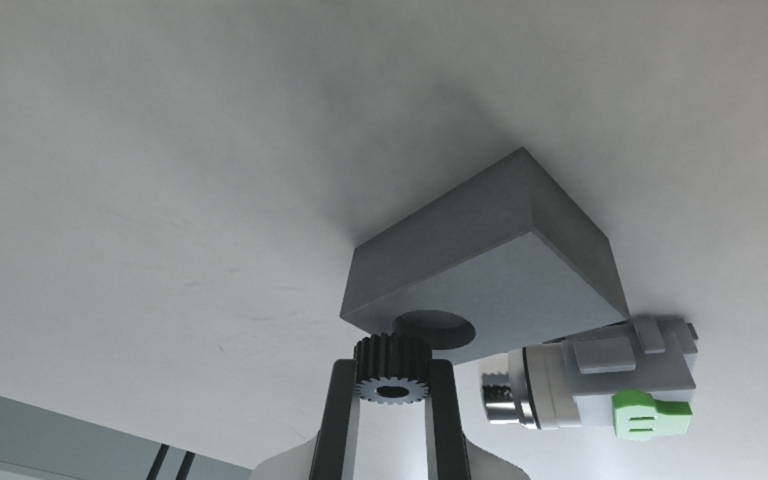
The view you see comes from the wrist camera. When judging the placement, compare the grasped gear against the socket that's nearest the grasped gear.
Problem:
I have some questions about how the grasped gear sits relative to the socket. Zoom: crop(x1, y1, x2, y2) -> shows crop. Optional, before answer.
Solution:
crop(300, 180, 590, 470)
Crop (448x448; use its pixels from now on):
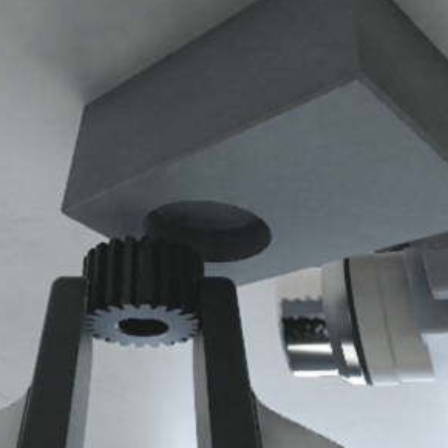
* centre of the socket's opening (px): (205, 233)
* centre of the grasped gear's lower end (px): (143, 261)
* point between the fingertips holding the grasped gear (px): (142, 313)
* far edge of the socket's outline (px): (200, 261)
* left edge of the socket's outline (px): (141, 226)
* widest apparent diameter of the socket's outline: 131 px
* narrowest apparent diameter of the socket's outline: 61 px
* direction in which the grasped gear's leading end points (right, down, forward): [0.03, -0.77, 0.64]
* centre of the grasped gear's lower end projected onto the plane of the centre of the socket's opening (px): (146, 237)
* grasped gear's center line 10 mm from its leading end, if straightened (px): (136, 316)
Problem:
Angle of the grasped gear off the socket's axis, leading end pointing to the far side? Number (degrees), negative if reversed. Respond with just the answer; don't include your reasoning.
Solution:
0
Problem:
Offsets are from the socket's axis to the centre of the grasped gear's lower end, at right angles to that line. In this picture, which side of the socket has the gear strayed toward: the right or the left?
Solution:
It has strayed toward the left.
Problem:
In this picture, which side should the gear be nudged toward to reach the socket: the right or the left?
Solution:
It should be nudged toward the right.
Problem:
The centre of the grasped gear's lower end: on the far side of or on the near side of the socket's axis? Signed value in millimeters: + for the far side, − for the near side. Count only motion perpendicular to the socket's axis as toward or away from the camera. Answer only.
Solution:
3.9
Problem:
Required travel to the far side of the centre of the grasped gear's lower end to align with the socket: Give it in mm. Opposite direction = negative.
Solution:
-3.9
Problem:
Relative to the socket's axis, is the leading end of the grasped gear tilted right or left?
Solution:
left
